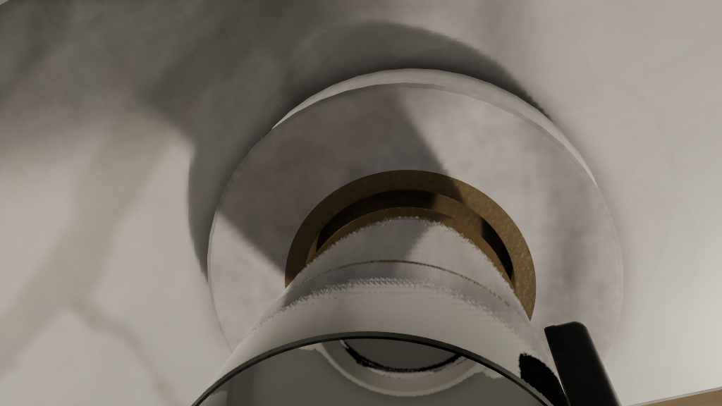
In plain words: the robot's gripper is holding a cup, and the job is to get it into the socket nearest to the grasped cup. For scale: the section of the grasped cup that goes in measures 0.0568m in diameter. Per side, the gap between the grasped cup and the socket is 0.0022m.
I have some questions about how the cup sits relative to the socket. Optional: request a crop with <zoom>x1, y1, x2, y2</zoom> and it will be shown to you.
<zoom>250, 6, 650, 406</zoom>
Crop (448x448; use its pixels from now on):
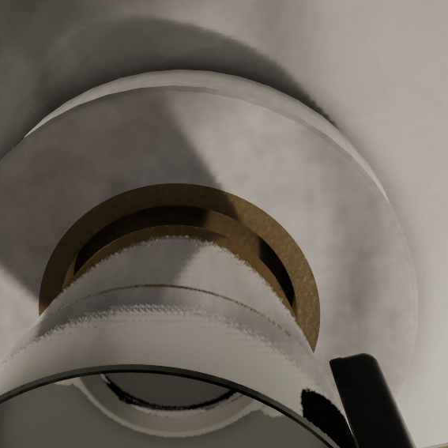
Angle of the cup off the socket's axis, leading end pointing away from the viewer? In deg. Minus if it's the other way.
+4
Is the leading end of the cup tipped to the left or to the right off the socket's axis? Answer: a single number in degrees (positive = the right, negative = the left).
-2
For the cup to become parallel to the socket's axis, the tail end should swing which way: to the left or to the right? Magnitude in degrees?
left, 2 deg
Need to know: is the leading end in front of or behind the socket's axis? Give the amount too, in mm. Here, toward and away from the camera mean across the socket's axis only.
in front, 4.7 mm
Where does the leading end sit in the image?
[175, 327]
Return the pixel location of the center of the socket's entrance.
[176, 317]
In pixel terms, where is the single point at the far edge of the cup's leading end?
[158, 416]
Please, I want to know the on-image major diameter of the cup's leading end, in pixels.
201 px
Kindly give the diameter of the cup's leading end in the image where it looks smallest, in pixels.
185 px
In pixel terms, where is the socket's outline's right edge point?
[295, 341]
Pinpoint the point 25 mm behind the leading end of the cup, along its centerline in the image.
[169, 372]
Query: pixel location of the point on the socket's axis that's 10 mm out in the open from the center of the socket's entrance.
[172, 335]
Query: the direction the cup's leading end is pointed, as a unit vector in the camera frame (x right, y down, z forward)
[0.10, -0.27, 0.96]
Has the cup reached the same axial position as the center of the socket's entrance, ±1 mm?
no
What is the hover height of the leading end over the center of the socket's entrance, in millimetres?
14.6 mm
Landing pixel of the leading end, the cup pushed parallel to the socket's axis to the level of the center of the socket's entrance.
[179, 301]
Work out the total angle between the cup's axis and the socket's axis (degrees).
5 deg
